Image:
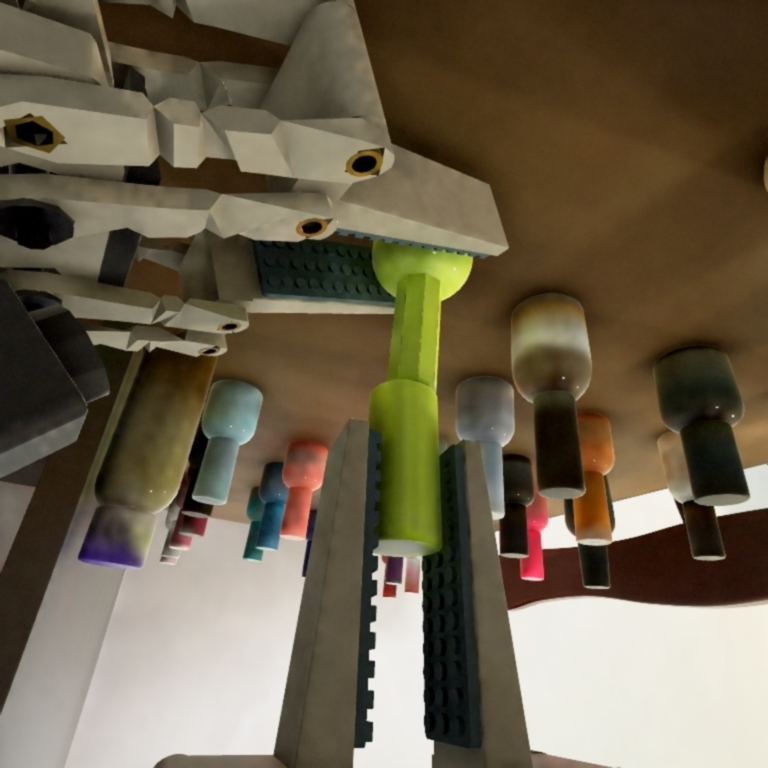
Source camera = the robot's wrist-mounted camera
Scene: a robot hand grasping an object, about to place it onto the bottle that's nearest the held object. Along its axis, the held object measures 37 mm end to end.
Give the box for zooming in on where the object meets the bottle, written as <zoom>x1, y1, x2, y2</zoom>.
<zoom>270, 350, 510, 590</zoom>
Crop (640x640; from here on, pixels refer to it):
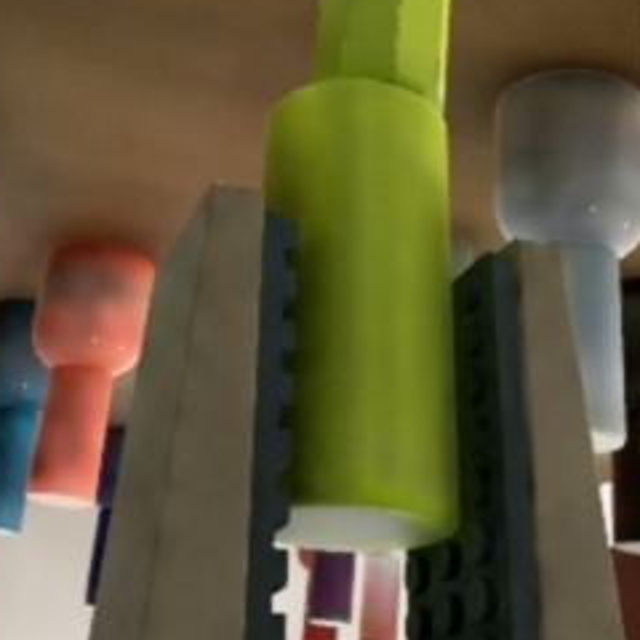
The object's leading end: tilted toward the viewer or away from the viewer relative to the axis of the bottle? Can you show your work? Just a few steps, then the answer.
Leading end at (355, 123)
30 mm back along its center line: (349, 445)
If it were straight, that would be at (328, 449)
The difference has a component of 5.1 px toward the viewer
At about 2.85 px/mm, that's 5.1 / 2.85 = 1.8 mm
Its rear end leans asin(1.8 / 30) = 3° that way, so its leading end points away from the viewer
So: Away
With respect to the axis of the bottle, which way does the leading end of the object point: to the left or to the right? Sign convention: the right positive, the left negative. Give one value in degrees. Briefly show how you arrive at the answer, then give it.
Leading end at (355, 123)
30 mm back along its center line: (349, 445)
If it were straight, that would be at (328, 449)
The difference has a component of 20.7 px to the right
At about 12.36 px/mm, that's 20.7 / 12.36 = 1.7 mm
Its rear end leans asin(1.7 / 30) = 3° that way, so its leading end points to the left
So: -3
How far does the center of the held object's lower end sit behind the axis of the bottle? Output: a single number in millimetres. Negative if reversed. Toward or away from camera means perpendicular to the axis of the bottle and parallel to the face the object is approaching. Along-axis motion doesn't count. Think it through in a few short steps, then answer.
Leading end at (355, 123), bottle at (376, 103)
Gap along the axis ≈ 3.1 mm
Pushed straight on, it lands at (357, 93)
Its miss has a component of 7.9 px toward the viewer
Scale that way ≈ 4.98 px/mm
Offset = 7.9 / 4.98 = 1.6 mm
So: -1.6
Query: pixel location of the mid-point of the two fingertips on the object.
(349, 296)
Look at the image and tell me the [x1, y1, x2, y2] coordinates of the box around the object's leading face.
[266, 74, 445, 165]
